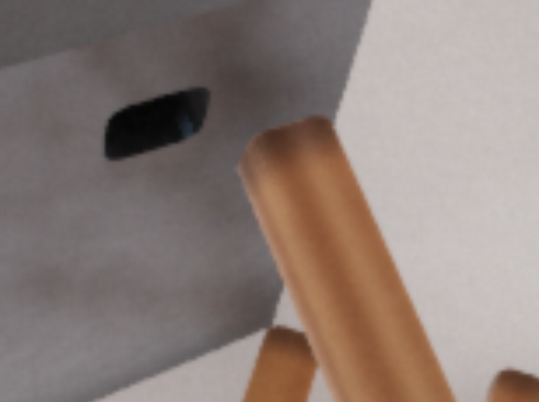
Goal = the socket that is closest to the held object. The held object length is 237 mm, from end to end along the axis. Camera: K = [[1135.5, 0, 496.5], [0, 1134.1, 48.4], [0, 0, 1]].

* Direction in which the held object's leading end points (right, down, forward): [-0.43, -0.86, 0.26]
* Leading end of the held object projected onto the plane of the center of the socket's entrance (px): (264, 103)
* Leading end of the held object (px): (280, 136)
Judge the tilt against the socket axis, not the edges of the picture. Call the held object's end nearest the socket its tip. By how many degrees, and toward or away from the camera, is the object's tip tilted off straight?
8 degrees, toward the camera.
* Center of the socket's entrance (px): (157, 124)
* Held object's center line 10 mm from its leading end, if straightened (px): (331, 239)
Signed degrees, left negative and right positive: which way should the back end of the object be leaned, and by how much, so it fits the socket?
+3°
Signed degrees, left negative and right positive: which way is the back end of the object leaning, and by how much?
-3°
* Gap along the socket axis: 3 mm
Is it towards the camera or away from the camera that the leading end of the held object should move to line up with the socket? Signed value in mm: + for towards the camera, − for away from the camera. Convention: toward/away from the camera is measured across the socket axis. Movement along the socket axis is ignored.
5
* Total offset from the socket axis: 10 mm
